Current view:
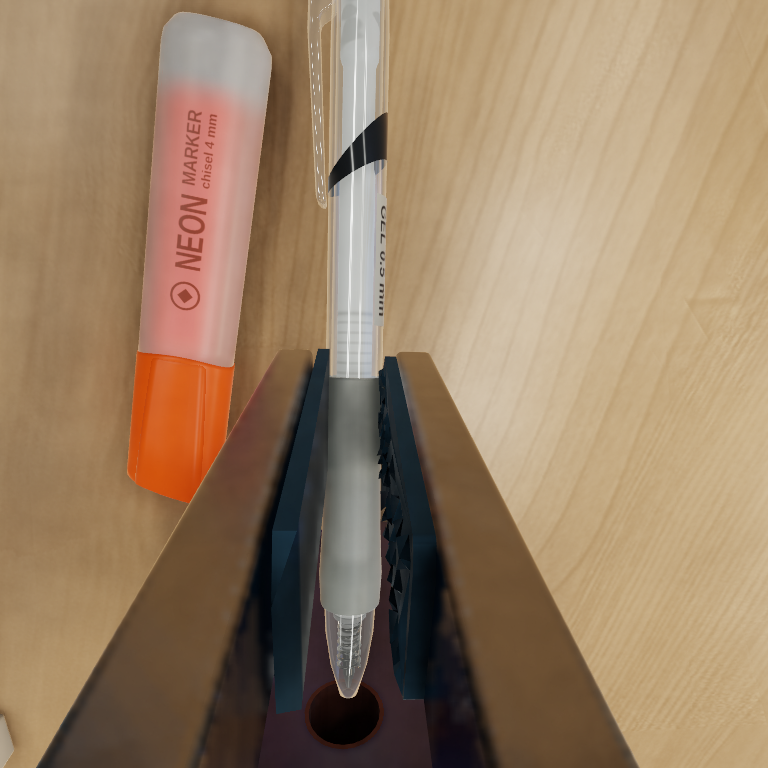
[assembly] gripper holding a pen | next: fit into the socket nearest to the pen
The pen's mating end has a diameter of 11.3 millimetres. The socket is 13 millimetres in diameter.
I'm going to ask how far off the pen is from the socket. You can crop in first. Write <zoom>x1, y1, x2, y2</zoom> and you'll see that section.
<zoom>230, 398, 600, 768</zoom>
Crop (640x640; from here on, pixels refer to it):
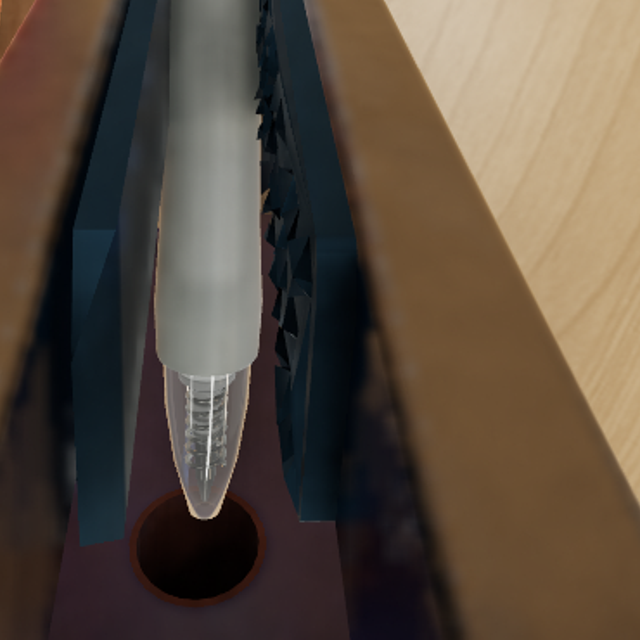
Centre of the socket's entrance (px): (197, 542)
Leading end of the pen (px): (204, 509)
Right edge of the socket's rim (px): (259, 540)
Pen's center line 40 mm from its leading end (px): (210, 144)
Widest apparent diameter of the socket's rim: 123 px
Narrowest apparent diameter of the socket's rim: 108 px
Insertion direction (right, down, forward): [-0.03, 0.95, 0.30]
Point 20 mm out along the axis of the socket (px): (199, 387)
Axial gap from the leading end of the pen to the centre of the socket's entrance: 2 mm
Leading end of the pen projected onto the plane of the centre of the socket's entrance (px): (204, 524)
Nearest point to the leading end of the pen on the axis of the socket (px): (198, 526)
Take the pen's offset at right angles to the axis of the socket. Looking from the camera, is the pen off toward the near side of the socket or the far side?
Far side
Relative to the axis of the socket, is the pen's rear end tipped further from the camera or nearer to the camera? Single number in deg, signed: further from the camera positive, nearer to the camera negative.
13
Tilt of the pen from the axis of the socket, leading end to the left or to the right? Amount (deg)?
0 degrees
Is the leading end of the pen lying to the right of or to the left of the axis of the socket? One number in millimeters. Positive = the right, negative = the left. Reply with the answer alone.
1
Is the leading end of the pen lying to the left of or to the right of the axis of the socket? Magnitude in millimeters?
Right, 1 mm
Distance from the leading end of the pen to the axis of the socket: 2 mm
